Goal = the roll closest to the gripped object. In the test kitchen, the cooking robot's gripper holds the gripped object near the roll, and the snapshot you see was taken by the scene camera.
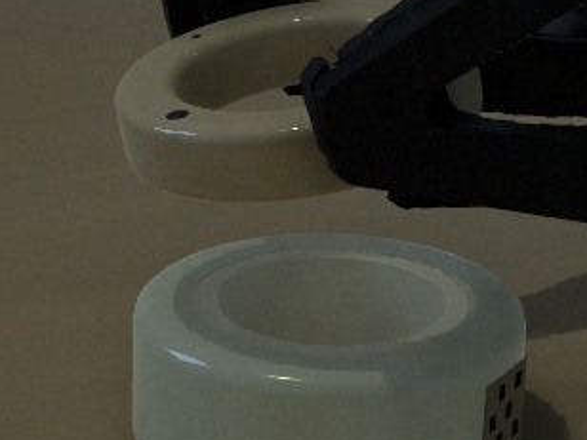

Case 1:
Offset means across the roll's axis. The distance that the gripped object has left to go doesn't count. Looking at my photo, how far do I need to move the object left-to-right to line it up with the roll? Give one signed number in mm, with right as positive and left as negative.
+3.4 mm
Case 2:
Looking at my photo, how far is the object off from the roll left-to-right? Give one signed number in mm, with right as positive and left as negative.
-3.4 mm
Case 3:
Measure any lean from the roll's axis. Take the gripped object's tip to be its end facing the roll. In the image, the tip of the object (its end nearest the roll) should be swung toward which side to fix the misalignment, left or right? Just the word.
left
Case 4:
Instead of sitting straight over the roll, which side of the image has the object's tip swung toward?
Right
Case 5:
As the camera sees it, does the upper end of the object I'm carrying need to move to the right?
Yes
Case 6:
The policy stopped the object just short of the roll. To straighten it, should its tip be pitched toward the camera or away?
Its tip should be pitched toward the camera.
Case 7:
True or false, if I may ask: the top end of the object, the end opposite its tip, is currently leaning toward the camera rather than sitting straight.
True
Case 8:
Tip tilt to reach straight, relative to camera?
4.2° toward the camera.
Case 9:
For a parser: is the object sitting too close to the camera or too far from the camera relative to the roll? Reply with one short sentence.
It is too close to the camera.
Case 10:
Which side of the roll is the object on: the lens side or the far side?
the lens side
